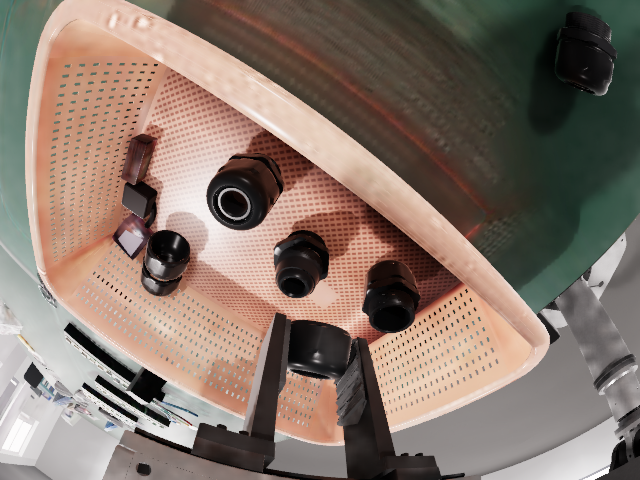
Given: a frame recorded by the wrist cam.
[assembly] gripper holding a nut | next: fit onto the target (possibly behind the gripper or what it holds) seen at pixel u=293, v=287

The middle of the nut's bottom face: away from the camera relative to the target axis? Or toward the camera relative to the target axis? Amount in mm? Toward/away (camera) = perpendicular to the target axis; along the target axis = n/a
Away, 3.2 mm
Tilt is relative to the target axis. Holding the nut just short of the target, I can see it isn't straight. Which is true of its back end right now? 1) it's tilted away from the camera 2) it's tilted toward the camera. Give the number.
1
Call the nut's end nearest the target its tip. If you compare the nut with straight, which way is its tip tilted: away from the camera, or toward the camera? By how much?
Toward the camera, 22 degrees
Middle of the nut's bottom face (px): [319, 331]
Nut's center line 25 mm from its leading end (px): [310, 372]
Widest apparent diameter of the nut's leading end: 65 px
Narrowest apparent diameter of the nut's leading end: 18 px
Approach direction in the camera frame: [0.13, -0.55, 0.83]
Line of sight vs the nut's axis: 74°
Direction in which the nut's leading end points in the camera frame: [0.20, -0.81, 0.56]
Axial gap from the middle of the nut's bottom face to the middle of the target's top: 28.1 mm
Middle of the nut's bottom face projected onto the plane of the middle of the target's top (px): [325, 298]
